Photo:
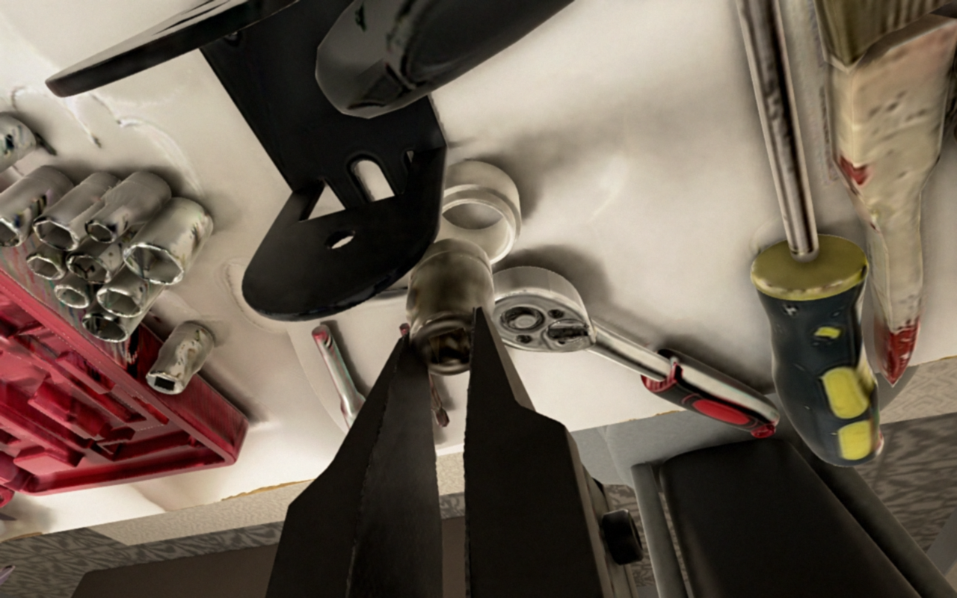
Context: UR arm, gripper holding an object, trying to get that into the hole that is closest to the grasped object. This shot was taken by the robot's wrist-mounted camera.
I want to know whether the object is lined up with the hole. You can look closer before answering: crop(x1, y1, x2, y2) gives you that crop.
crop(250, 110, 570, 430)
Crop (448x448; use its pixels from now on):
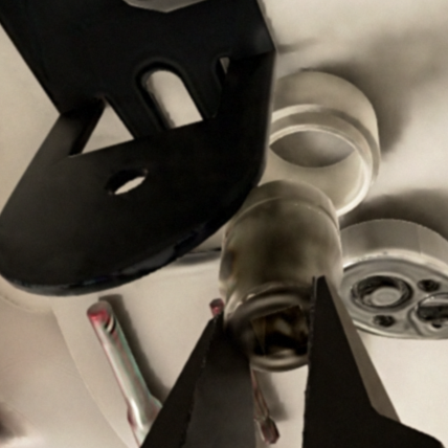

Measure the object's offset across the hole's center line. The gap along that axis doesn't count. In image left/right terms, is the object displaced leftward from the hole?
Yes

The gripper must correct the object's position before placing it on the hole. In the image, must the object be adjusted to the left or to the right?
To the right

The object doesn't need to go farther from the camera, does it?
Yes, it does.

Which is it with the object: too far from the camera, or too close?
Too close to the camera, 8.3 mm.

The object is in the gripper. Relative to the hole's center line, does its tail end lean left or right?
right

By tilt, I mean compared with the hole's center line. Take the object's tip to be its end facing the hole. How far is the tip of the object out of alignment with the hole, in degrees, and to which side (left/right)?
4.3 degrees, left
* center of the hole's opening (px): [311, 175]
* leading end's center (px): [281, 230]
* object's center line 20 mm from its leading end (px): [286, 323]
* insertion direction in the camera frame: [0.00, -0.68, 0.74]
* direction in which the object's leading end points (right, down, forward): [-0.07, -0.67, 0.74]
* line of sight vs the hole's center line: 34.9°
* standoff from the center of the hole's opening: 27.6 mm
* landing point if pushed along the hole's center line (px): [288, 137]
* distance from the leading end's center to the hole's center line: 9.6 mm
